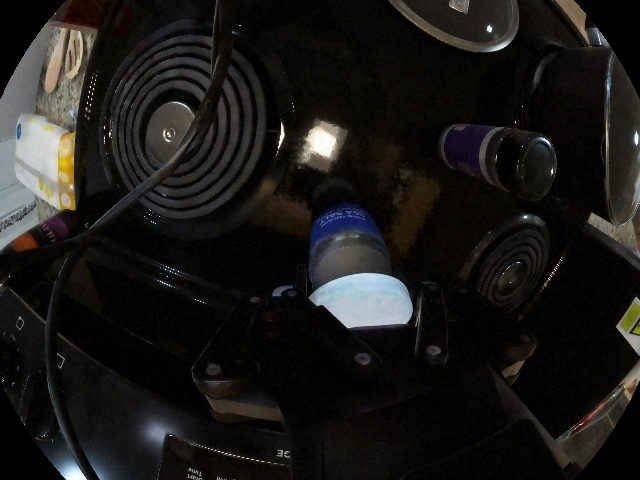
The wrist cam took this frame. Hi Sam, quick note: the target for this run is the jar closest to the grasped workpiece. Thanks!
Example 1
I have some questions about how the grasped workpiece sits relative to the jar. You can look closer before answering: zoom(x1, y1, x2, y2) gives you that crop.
zoom(260, 190, 430, 360)
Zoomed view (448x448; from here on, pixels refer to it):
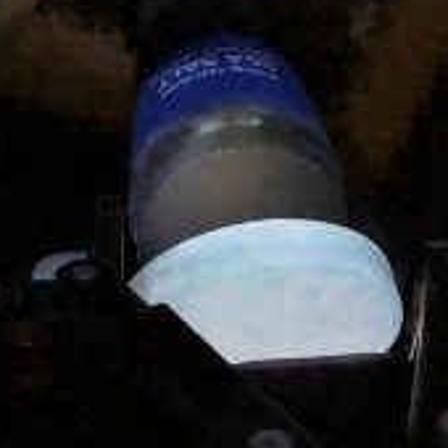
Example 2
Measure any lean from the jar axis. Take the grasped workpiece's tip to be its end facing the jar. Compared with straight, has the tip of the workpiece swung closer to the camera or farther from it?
closer
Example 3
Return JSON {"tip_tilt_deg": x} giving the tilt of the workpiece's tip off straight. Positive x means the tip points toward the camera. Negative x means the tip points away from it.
{"tip_tilt_deg": 13.5}
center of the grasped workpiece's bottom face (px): (256, 311)
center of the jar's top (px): (245, 243)
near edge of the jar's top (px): (225, 149)
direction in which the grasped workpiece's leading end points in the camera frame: [-0.05, -0.64, 0.77]
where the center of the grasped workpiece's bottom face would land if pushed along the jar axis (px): (243, 244)
